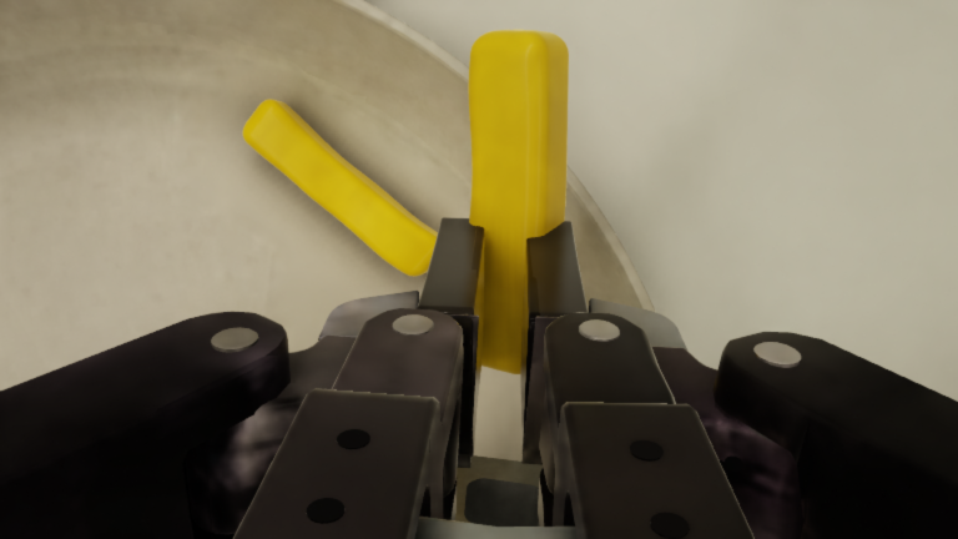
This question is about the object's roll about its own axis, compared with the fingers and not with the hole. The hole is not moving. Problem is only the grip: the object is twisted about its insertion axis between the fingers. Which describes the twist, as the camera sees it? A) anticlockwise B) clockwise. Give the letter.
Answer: B
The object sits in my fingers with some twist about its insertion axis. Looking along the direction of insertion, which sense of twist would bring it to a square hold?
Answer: Counterclockwise
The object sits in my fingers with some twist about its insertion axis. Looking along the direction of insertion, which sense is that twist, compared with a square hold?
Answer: Clockwise
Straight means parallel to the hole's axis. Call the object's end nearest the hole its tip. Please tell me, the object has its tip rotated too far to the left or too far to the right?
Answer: Too far to the right.
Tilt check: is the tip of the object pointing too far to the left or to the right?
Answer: right
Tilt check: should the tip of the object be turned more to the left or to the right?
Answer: left
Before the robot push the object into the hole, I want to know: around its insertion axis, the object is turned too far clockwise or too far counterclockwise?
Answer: Too far clockwise
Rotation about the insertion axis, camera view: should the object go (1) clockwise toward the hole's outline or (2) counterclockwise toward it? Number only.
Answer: 2
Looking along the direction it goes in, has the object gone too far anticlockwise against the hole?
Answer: No
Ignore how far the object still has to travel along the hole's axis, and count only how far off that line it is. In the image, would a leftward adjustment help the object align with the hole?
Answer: No
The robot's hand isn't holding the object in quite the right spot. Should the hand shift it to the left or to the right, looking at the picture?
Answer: It should shift it to the right.
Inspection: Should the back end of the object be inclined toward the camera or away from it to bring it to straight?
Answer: The back end should be inclined 6° toward the camera.
